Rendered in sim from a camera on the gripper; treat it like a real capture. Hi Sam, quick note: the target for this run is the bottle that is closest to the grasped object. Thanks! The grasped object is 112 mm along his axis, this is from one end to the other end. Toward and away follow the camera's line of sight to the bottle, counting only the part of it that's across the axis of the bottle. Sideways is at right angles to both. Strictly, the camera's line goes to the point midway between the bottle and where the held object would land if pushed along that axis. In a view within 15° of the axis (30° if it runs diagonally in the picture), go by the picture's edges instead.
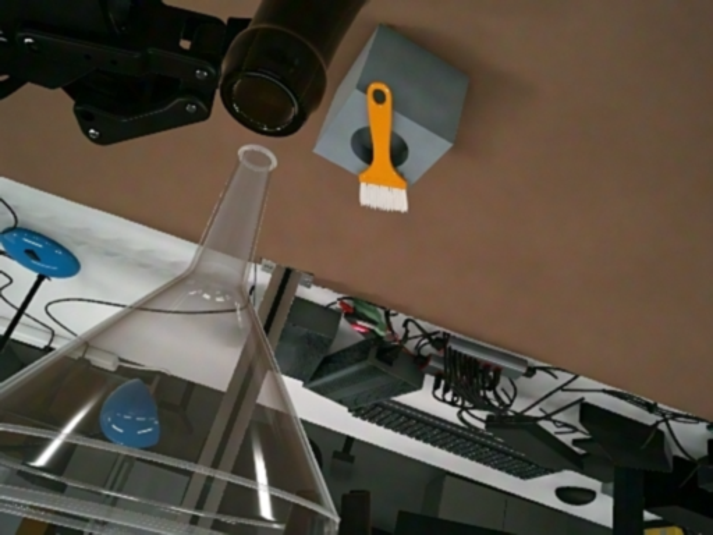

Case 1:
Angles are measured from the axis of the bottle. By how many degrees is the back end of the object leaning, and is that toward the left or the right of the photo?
5°, toward the right.
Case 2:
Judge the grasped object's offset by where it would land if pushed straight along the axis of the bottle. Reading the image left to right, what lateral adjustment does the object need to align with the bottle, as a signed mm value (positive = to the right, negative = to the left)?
-5.6 mm
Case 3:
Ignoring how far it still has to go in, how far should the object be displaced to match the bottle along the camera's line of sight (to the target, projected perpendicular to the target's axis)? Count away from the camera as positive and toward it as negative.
-8.4 mm
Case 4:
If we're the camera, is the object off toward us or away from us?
away from us
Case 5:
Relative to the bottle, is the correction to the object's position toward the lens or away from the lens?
Toward the lens
